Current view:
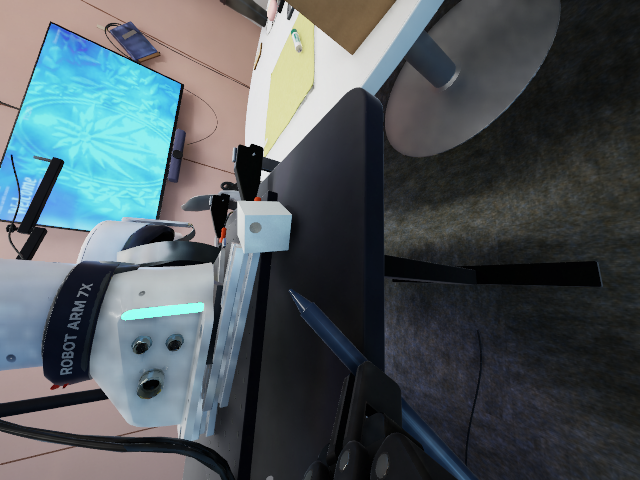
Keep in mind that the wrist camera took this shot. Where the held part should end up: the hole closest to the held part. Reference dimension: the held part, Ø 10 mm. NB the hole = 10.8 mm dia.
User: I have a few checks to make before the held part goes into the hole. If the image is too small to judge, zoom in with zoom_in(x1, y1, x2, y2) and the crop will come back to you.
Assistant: zoom_in(230, 210, 380, 360)
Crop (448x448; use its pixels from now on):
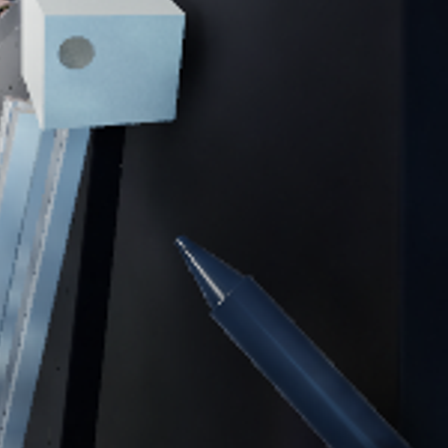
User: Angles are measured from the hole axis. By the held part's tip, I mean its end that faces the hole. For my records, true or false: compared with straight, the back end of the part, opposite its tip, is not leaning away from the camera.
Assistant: False
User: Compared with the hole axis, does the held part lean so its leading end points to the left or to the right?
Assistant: Left
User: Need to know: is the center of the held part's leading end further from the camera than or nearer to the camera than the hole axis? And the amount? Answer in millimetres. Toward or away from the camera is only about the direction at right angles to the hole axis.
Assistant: Further, 0.4 mm
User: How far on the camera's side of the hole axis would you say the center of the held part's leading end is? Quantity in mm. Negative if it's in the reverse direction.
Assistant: -0.4
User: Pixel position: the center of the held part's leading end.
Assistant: [178, 237]
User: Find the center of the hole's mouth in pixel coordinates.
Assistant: [76, 53]
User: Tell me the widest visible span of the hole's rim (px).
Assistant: 37 px
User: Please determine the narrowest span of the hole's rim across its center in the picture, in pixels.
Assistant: 33 px
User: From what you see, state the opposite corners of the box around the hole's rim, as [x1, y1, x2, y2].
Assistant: [57, 36, 94, 69]
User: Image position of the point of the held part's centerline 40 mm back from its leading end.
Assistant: [330, 404]
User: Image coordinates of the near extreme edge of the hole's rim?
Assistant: [68, 38]
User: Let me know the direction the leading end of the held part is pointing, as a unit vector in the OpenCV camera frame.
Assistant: [-0.70, -0.67, 0.24]
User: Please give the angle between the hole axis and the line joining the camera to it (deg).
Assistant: 25 degrees
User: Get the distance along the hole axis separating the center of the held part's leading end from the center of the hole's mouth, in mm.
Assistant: 93.5 mm
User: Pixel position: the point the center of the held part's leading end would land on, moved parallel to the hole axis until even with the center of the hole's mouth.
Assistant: [78, 53]
